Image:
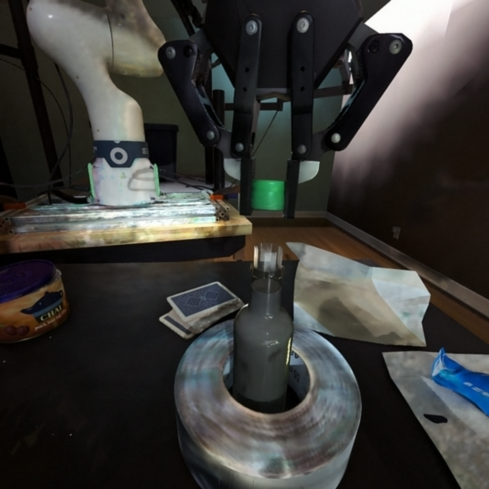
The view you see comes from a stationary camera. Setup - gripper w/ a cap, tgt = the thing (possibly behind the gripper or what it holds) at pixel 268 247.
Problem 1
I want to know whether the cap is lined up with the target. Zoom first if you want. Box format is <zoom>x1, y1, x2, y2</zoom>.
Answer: <zoom>200, 160, 320, 280</zoom>
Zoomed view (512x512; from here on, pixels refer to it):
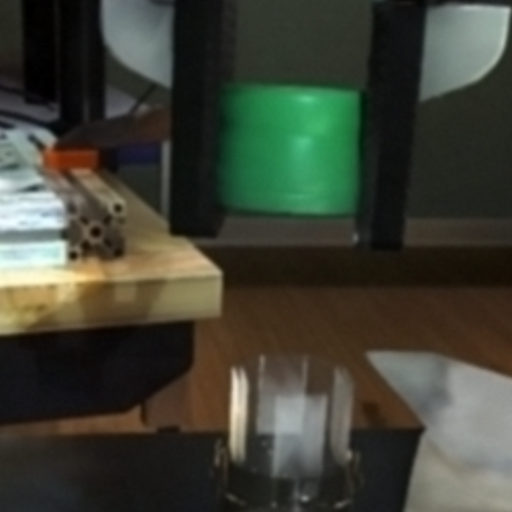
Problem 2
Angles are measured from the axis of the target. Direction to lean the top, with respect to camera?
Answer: Toward the camera.
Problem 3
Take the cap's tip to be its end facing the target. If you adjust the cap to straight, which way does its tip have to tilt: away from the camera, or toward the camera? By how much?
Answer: Away from the camera, 6.5 degrees
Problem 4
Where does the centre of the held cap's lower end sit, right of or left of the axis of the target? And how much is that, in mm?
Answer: Left, 2.6 mm
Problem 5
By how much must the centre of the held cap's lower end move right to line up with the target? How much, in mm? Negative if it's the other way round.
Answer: 2.6
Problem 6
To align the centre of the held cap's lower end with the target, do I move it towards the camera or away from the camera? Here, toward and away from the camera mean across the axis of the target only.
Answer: Towards
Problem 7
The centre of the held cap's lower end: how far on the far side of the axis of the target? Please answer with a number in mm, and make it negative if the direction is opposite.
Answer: 6.1
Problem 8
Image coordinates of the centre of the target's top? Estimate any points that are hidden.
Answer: (292, 374)
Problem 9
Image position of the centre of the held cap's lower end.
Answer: (287, 205)
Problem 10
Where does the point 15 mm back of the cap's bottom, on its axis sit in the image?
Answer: (294, 110)
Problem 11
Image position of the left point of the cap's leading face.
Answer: (210, 200)
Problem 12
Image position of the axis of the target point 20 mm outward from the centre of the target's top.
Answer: (300, 258)
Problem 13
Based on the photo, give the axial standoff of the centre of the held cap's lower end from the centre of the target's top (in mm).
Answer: 27.2 mm
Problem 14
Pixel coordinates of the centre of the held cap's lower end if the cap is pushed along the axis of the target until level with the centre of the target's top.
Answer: (277, 360)
